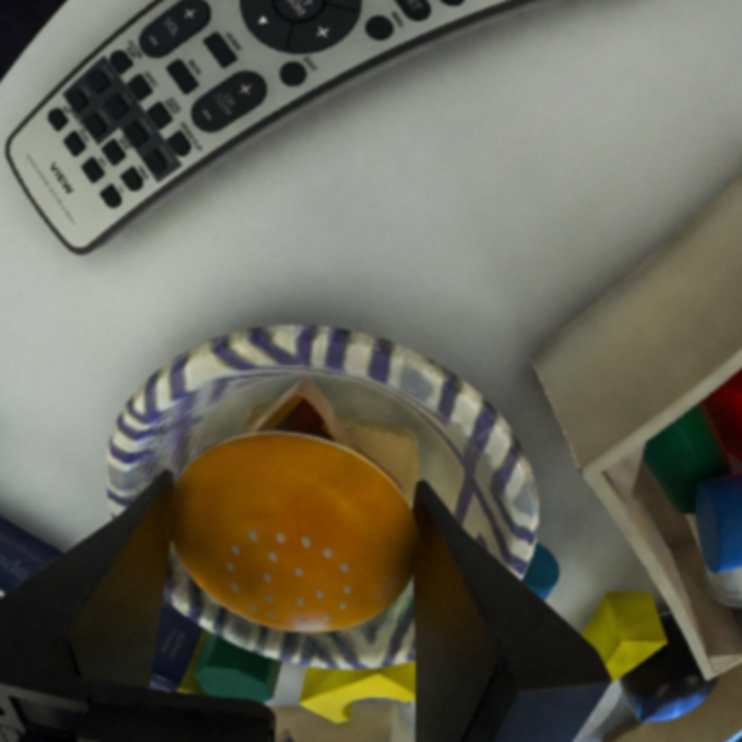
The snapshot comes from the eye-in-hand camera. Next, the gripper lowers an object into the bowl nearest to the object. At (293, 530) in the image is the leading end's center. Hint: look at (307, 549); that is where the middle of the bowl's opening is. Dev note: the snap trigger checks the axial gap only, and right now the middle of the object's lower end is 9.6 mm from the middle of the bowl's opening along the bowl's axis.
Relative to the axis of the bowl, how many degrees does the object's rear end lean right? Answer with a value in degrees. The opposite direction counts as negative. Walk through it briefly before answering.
Leading end at (293, 530)
20 mm back along its center line: (279, 581)
If it were straight, that would be at (278, 580)
The difference has a component of 1.3 px right
At about 3.73 px/mm, that's 1.3 / 3.73 = 0.3 mm
Its rear end leans asin(0.3 / 20) = 1° that way, so its leading end points left
Final answer: 1

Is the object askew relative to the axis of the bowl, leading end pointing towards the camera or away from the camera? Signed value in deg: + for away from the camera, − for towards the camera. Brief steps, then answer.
Leading end at (293, 530)
20 mm back along its center line: (279, 581)
If it were straight, that would be at (278, 580)
The difference has a component of 0.6 px away from the camera
At about 2.35 px/mm, that's 0.6 / 2.35 = 0.3 mm
Its rear end leans asin(0.3 / 20) = 1° that way, so its leading end points towards the camera
Final answer: -1

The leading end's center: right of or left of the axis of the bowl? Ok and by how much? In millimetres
5.9 mm left

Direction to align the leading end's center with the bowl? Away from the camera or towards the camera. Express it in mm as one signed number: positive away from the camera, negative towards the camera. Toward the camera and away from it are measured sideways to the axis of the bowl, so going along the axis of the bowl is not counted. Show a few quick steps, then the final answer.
Leading end at (293, 530), bowl at (307, 549)
Gap along the axis ≈ 9.6 mm
Pushed straight in, it lands at (299, 509)
Its miss has a component of 36.7 px towards the camera
Scale that way ≈ 2.23 px/mm
Offset = 36.7 / 2.23 = 16.5 mm
Final answer: 16.5
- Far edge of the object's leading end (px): (275, 599)
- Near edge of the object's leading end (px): (317, 432)
